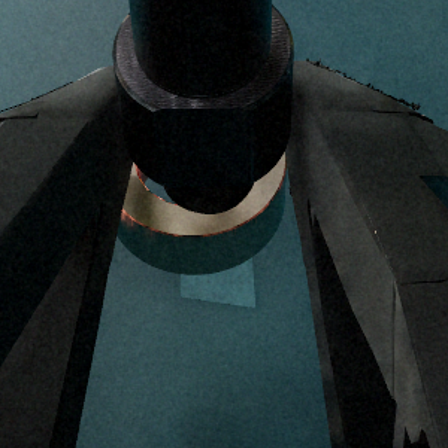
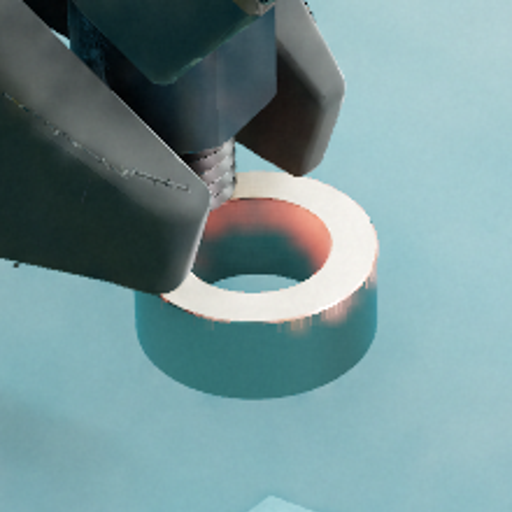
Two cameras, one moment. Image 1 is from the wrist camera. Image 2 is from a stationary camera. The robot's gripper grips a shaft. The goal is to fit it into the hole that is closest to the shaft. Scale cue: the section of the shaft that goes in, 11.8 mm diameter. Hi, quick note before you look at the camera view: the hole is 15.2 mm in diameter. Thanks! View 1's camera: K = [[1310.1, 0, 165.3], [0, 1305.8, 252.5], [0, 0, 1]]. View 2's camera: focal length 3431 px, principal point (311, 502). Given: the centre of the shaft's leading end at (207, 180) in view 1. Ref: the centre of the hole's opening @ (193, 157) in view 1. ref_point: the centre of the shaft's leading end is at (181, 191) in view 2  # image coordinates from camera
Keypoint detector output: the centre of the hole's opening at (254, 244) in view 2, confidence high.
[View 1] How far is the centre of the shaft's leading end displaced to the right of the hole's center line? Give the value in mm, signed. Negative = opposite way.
1.7
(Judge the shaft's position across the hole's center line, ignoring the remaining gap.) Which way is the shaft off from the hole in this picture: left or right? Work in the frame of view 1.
right
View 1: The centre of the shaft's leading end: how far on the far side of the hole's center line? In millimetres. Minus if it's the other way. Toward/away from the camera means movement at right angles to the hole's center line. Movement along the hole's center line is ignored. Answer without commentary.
-7.4
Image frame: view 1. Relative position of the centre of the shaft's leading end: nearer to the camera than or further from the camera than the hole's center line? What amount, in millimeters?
Nearer, 7.4 mm
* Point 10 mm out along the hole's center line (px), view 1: (190, 112)
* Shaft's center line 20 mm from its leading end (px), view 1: (202, 83)
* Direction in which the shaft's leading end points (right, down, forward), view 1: [0.05, 0.51, 0.86]
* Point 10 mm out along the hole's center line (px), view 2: (252, 165)
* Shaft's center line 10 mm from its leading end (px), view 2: (178, 110)
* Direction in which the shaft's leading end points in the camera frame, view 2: [0.00, 0.74, 0.67]
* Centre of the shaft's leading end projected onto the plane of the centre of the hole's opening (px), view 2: (183, 232)
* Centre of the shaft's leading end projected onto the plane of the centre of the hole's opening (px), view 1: (208, 203)
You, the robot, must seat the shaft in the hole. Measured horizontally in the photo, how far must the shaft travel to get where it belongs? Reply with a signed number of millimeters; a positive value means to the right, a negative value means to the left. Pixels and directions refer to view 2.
+7.2 mm
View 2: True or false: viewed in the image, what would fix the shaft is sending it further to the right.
True
